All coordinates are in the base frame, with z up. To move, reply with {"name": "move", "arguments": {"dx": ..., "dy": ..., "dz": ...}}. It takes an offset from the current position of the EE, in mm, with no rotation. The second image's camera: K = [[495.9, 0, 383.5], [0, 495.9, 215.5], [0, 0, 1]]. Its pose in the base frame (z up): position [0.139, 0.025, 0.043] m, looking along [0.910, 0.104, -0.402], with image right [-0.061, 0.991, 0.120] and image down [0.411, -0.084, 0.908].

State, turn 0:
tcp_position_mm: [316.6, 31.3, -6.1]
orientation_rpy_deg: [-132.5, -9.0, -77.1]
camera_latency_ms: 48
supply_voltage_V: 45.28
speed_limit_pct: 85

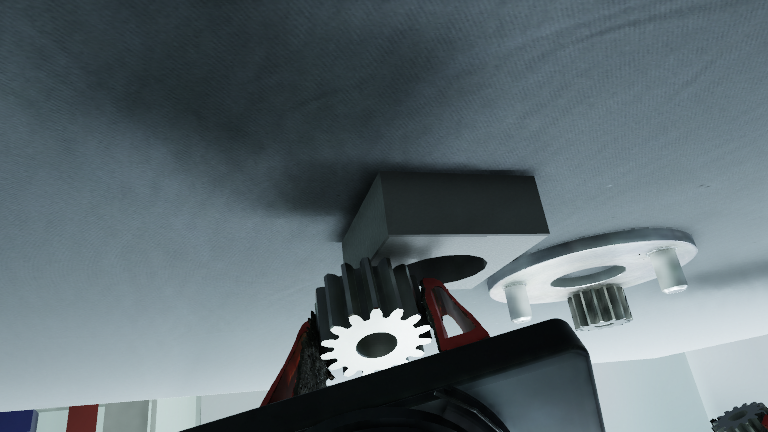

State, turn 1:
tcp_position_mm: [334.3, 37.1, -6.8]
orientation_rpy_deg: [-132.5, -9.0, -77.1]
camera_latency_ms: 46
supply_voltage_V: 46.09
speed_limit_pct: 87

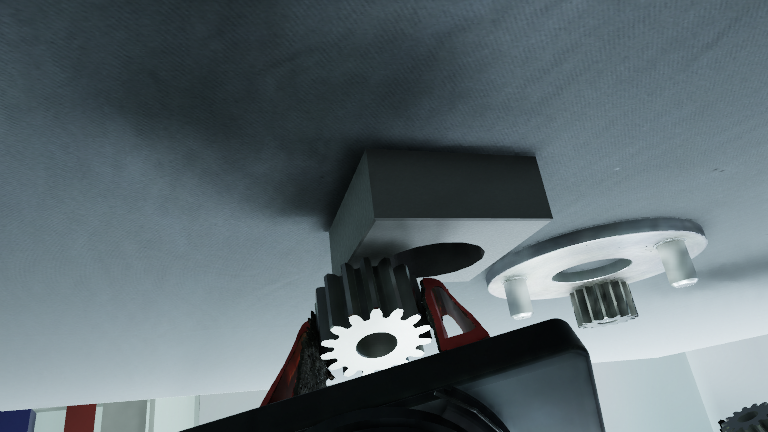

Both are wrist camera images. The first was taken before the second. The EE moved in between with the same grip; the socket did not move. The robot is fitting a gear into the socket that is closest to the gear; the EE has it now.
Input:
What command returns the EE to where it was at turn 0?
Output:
{"name": "move", "arguments": {"dx": -17.7, "dy": -5.8, "dz": 0.7}}
